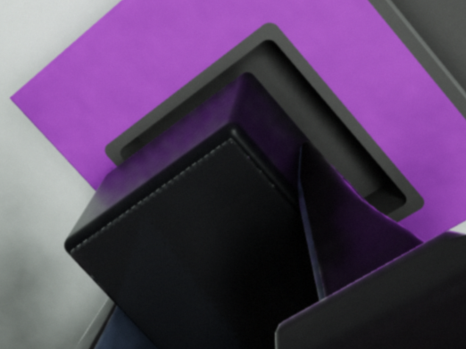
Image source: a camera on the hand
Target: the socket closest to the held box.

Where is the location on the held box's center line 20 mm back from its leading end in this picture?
[228, 249]
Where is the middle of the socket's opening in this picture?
[258, 175]
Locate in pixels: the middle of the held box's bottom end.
[239, 198]
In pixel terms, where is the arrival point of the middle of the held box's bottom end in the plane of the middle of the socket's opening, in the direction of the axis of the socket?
[240, 191]
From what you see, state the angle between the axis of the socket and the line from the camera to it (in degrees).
31
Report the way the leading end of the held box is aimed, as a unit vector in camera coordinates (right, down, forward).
[0.17, -0.29, 0.94]
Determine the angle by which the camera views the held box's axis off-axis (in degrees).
33
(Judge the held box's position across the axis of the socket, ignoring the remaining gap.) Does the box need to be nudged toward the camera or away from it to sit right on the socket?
Toward it
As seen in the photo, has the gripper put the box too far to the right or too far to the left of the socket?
It has put it too far to the left.
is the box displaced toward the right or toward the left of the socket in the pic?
toward the left
